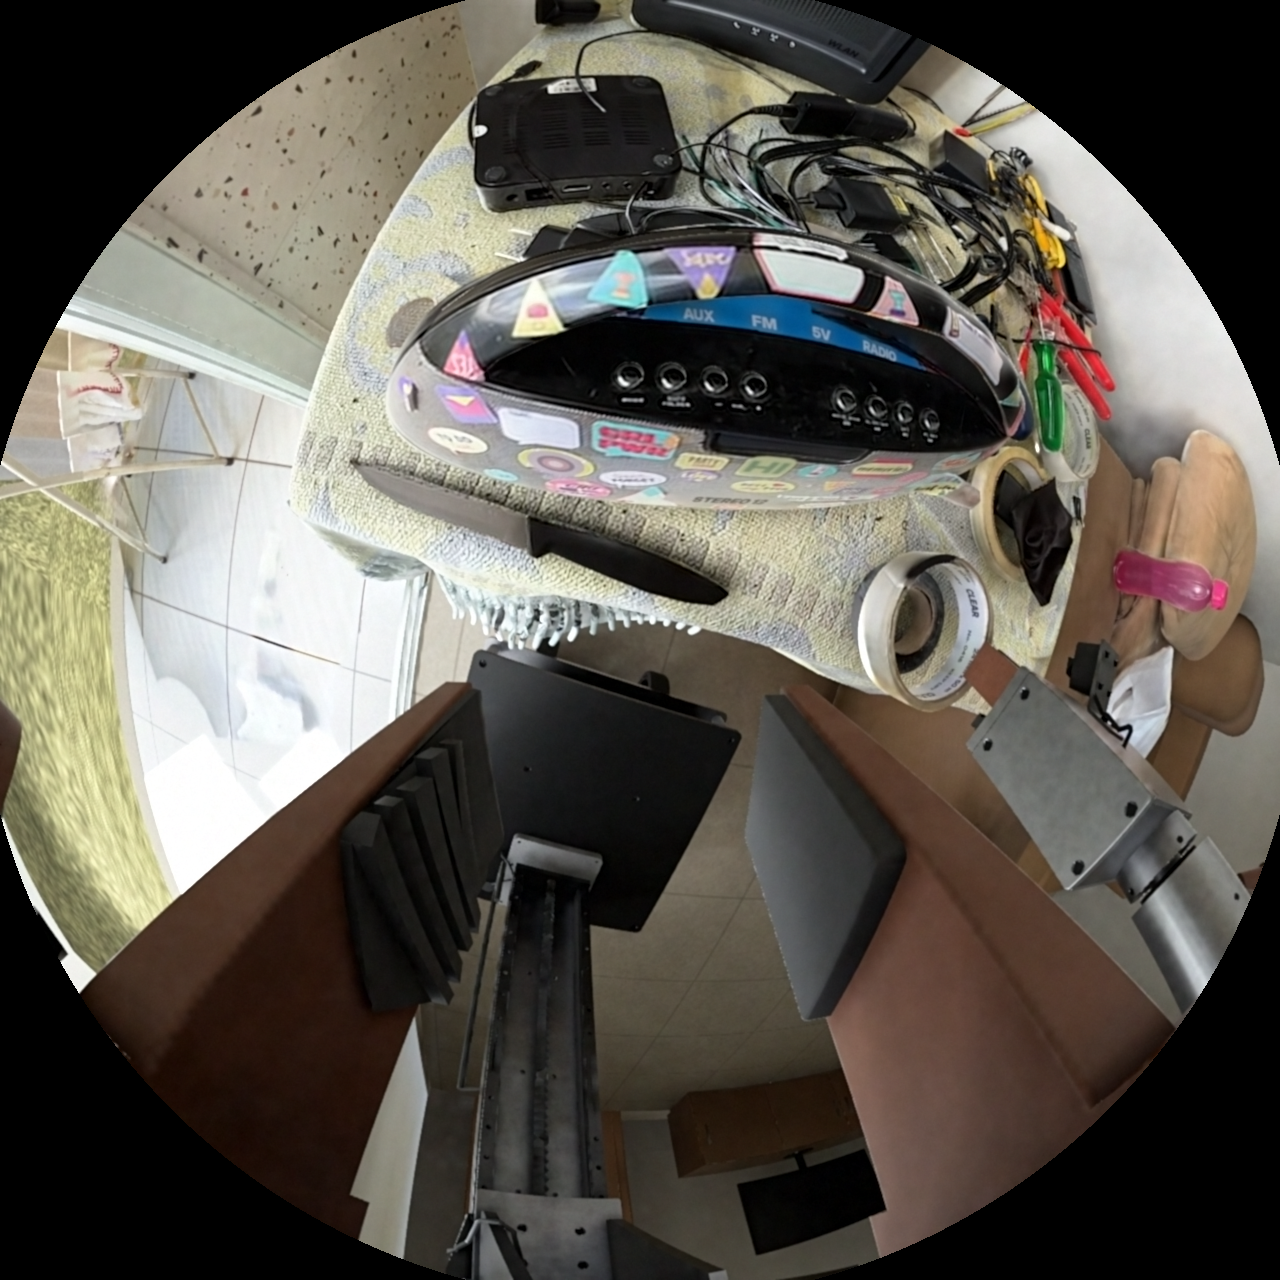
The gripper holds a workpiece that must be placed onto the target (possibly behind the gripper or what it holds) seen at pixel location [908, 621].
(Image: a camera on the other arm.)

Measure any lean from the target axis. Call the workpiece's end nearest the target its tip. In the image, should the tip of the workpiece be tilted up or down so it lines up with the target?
up
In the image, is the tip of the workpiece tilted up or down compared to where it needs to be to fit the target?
down
